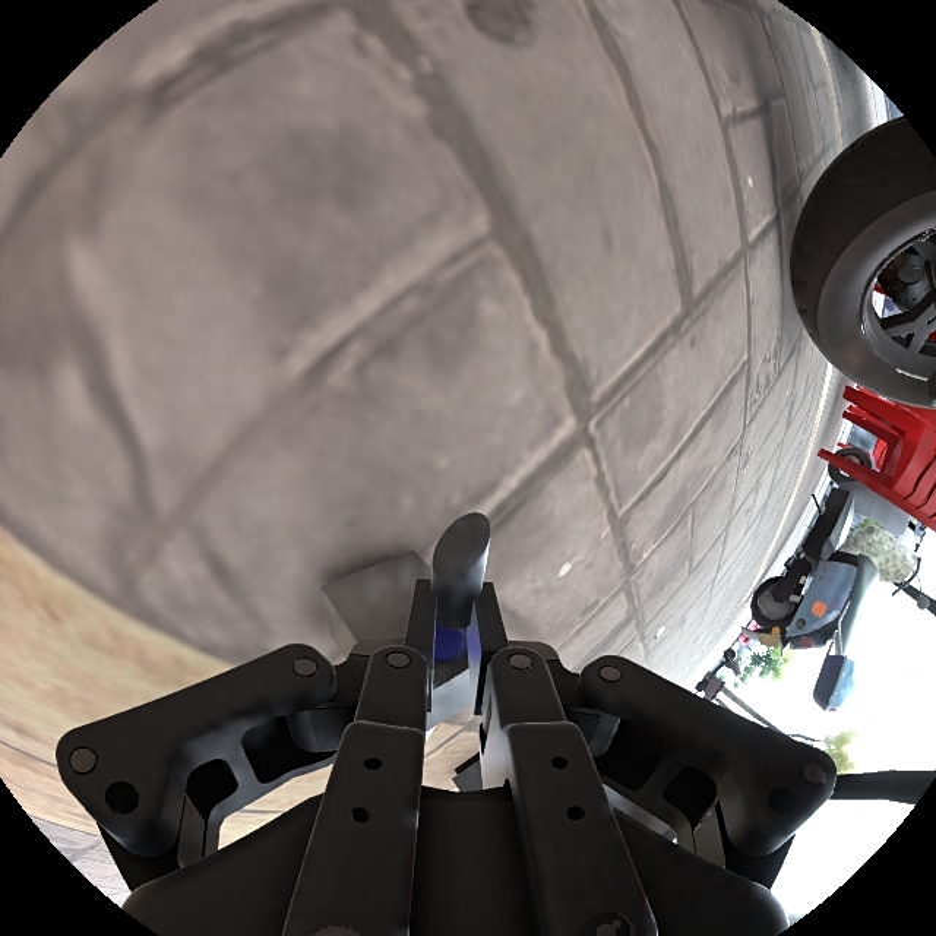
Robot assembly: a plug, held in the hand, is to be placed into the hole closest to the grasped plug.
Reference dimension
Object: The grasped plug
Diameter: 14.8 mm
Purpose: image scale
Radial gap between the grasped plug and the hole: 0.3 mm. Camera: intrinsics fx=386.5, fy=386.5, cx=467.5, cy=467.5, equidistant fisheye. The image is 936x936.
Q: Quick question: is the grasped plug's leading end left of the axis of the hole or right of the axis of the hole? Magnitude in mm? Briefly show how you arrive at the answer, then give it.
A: Leading end at x=453, y=615, hole at x=440, y=640
Gap along the axis ≈ 12.1 mm
Pushed straight in, it lands at x=450, y=637
Its miss has a component of 9.3 px right
Scale that way ≈ 3.0 px/mm
Offset = 9.3 / 3.0 = 3.1 mm
Answer: right, 3.1 mm

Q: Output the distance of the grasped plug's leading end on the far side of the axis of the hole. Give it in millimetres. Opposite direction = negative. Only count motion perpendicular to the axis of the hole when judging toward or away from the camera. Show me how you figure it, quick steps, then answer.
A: Leading end at x=453, y=615, hole at x=440, y=640
Gap along the axis ≈ 12.1 mm
Pushed straight in, it lands at x=450, y=637
Its miss has a component of 4.1 px farther from the camera
Scale that way ≈ 2.33 px/mm
Offset = 4.1 / 2.33 = 1.8 mm
Answer: 1.8

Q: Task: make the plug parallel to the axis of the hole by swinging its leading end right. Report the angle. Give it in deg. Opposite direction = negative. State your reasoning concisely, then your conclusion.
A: Leading end at x=453, y=615
30 mm back along its center line: x=460, y=542
If it were straight, that would be at x=461, y=543
The difference has a component of 1.0 px left
At about 3.76 px/mm, that's 1.0 / 3.76 = 0.3 mm
Its tail end leans asin(0.3 / 30) = 1° that way, so its leading end points right
Answer: -1
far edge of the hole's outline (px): x=442, y=623
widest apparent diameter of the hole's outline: 47 px
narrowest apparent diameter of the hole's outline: 36 px
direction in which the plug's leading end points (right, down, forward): [-0.09, 0.88, 0.47]
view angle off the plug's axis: 40°
